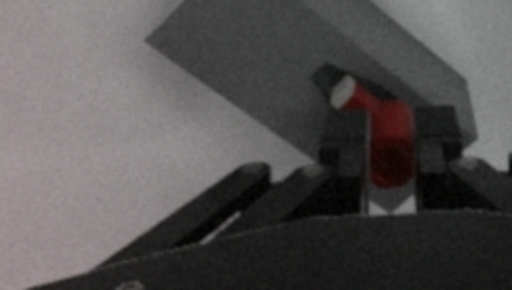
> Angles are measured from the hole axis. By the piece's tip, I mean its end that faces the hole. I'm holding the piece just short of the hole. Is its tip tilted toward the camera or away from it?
Away from the camera.

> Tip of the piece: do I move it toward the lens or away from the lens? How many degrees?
Toward the lens, 8°

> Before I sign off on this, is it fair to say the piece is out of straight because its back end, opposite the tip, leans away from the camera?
No

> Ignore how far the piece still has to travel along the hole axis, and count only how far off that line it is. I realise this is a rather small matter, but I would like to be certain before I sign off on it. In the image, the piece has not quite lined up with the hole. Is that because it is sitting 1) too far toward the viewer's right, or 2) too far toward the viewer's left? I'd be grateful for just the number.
1

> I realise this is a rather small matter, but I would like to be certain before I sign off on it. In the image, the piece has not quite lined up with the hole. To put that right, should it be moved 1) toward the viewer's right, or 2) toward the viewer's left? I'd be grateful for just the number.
2
